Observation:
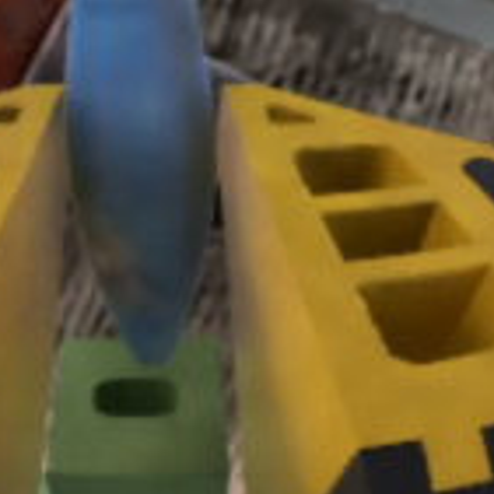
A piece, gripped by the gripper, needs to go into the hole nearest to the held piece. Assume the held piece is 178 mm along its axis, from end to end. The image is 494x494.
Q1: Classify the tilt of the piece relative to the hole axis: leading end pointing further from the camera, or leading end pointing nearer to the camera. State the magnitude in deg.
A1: Nearer, 4 deg
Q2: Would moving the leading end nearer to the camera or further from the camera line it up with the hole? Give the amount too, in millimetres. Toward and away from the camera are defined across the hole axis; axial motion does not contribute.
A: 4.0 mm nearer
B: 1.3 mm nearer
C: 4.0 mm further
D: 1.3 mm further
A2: B
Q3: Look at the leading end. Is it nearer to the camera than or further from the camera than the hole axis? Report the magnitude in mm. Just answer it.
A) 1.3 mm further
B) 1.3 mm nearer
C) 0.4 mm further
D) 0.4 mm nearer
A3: A
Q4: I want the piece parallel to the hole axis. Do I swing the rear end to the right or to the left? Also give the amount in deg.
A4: Right, 1 deg
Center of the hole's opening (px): [135, 397]
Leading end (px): [152, 363]
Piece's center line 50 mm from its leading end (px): [137, 84]
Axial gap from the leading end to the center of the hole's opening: 7.5 mm
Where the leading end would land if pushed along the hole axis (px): [153, 390]
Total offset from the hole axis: 3.1 mm
